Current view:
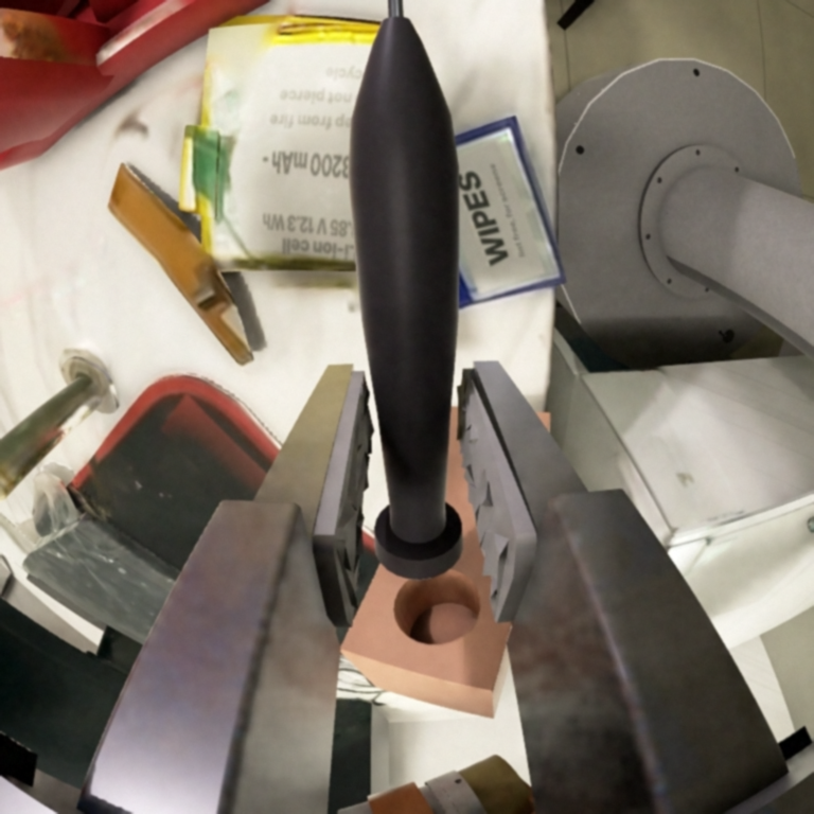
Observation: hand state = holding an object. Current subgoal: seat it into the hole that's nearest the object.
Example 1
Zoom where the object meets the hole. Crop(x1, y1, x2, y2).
crop(70, 240, 560, 730)
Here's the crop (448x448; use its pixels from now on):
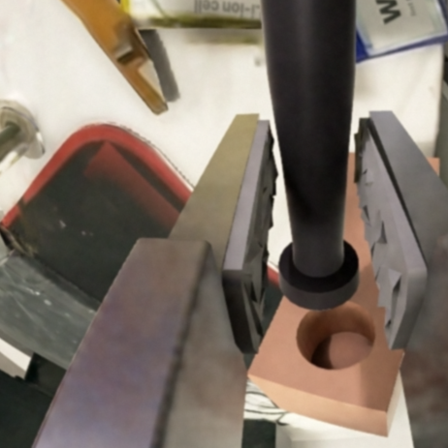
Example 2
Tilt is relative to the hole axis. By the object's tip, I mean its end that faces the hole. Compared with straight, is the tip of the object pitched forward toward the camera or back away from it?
The tip is pitched forward toward the camera.
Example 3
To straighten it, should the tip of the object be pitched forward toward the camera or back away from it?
The tip should be pitched back away from the camera.
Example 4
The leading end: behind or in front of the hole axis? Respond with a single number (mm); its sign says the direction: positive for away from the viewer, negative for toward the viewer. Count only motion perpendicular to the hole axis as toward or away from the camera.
0
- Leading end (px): (319, 283)
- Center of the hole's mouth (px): (335, 333)
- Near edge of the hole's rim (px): (346, 368)
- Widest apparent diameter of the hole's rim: 80 px
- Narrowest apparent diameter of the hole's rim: 69 px
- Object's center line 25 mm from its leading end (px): (316, 204)
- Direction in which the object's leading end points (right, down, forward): [0.04, 0.85, 0.53]
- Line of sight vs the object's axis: 38°
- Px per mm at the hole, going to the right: 3.4
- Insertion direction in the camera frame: [0.19, 0.79, 0.58]
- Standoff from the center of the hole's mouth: 28 mm
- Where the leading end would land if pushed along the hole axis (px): (334, 332)
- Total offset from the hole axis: 0 mm
